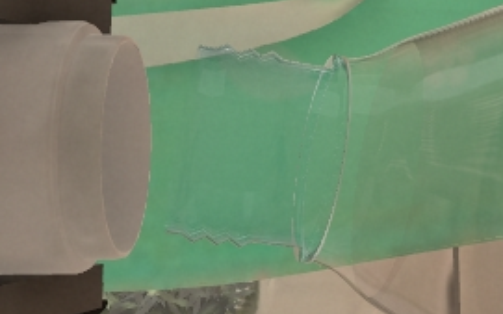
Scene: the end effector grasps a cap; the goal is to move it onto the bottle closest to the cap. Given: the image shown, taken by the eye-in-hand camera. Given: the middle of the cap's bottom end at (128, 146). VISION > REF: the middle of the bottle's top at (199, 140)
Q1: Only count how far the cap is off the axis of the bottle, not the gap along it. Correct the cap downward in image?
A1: No
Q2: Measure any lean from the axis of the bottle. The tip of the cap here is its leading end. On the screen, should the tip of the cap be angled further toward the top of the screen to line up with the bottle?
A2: No
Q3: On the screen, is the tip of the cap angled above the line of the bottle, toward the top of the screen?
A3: Yes
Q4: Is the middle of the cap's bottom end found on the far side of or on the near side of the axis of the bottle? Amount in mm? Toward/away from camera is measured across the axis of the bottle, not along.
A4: Unclear from this view: probably between 4.0 mm to the near side and 11.0 mm to the far side. I'd look again from closer, or from another side.
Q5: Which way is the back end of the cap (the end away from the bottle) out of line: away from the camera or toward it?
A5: Away from the camera
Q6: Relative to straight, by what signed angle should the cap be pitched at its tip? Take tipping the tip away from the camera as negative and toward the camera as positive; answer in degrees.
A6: -13°
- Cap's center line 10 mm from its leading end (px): (46, 146)
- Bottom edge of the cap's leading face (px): (125, 259)
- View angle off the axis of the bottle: 86 degrees
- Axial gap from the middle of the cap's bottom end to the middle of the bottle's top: 8.6 mm
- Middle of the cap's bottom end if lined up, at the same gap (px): (131, 130)
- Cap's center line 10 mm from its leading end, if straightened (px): (44, 134)
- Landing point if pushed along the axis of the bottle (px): (196, 155)
